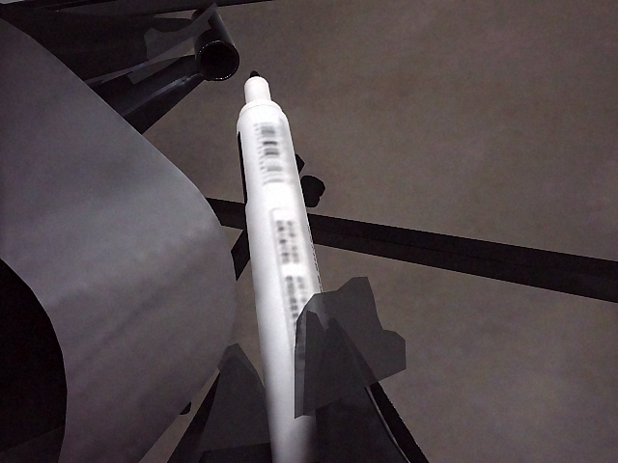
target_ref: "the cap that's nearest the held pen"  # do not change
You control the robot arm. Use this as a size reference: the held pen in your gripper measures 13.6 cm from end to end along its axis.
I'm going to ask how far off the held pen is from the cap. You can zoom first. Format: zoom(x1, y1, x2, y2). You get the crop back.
zoom(150, 0, 320, 170)
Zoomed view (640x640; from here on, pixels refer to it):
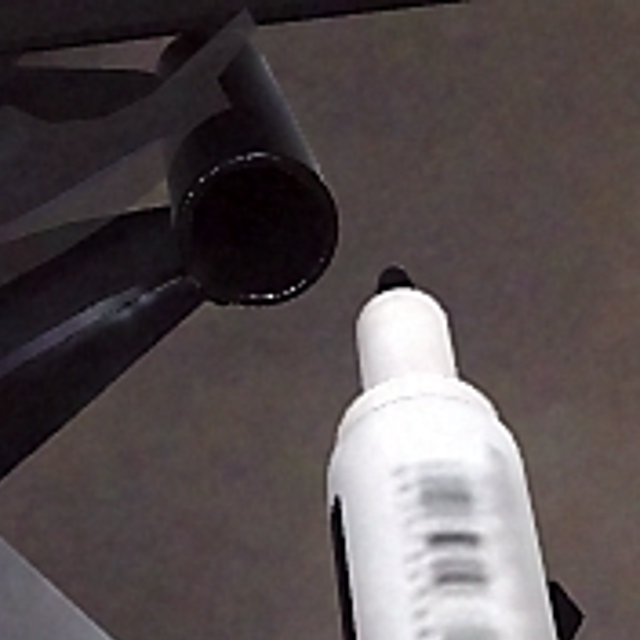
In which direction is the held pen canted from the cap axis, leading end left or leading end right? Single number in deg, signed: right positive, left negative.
8
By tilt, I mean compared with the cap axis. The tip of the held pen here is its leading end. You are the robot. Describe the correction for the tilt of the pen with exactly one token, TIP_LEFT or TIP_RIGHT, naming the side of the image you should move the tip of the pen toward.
TIP_LEFT
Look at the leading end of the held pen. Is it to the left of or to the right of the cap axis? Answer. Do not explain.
Right
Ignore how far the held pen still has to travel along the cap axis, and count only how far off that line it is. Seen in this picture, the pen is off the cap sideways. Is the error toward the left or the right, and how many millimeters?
Toward the right, 9.5 mm
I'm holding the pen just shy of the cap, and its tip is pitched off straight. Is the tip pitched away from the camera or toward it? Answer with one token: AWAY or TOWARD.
TOWARD
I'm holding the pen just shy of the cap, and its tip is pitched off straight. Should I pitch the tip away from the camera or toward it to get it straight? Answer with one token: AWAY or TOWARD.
AWAY
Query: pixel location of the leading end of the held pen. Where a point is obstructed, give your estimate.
(392, 271)
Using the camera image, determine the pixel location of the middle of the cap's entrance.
(258, 232)
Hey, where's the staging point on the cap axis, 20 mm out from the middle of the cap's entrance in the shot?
(291, 330)
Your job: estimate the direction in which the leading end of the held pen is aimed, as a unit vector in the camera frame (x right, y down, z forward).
[-0.14, -0.73, 0.67]
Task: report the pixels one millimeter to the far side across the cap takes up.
10.9
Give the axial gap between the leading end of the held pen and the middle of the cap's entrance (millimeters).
14.6 mm
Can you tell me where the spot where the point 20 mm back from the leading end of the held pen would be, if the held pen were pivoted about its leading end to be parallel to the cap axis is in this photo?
(437, 378)
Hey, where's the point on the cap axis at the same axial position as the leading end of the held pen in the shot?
(281, 302)
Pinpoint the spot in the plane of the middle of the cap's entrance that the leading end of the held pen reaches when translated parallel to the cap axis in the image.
(363, 202)
